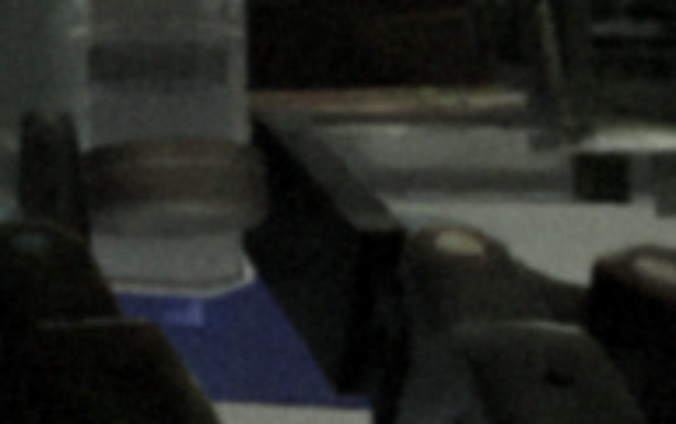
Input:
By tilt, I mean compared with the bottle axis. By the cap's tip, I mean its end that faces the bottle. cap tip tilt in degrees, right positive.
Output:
-3

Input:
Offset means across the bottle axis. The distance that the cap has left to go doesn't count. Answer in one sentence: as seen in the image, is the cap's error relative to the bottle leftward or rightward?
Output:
Its error is rightward.

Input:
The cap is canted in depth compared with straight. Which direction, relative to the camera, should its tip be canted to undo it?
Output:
Toward the camera

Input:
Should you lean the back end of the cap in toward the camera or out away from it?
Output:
away

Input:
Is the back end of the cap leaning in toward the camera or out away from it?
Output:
toward
